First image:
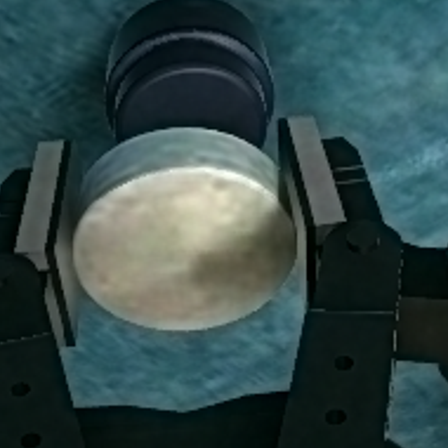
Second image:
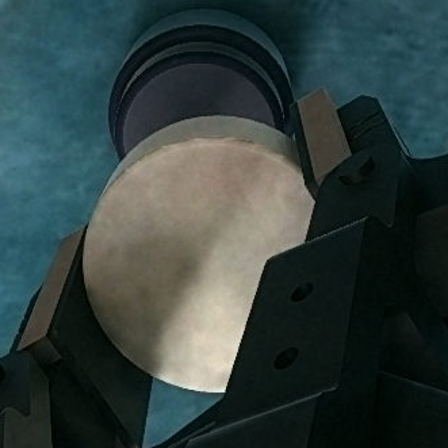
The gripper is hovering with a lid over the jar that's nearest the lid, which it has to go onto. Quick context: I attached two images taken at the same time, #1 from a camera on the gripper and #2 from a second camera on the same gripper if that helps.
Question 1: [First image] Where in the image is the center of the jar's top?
(191,133)
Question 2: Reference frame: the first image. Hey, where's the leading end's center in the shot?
(182,212)
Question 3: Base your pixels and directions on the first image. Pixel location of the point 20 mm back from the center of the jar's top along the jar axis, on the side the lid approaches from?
(193,185)
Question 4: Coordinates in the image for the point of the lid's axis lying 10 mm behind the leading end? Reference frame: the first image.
(184,248)
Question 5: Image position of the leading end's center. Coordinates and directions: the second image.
(219,234)
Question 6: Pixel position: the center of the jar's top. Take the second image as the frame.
(199,137)
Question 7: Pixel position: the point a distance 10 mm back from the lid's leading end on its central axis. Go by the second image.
(216,261)
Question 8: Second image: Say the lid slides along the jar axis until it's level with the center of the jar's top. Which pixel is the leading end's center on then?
(222,155)
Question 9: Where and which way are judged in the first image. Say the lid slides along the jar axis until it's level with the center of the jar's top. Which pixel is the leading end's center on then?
(179,112)
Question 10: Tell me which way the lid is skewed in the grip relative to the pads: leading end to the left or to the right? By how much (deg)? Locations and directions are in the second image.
left, 0.1°
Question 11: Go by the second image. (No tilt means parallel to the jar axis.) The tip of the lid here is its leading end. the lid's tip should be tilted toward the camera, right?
yes
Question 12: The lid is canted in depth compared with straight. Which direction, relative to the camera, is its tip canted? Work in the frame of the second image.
Away from the camera
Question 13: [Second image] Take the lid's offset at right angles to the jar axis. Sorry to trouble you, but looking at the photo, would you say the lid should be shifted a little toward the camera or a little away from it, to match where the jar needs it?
toward
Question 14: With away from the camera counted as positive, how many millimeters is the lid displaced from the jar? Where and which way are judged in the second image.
3.5 mm
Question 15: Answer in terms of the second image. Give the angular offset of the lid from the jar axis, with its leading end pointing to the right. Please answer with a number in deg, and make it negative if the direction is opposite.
2.5
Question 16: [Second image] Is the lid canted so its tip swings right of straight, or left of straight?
Right
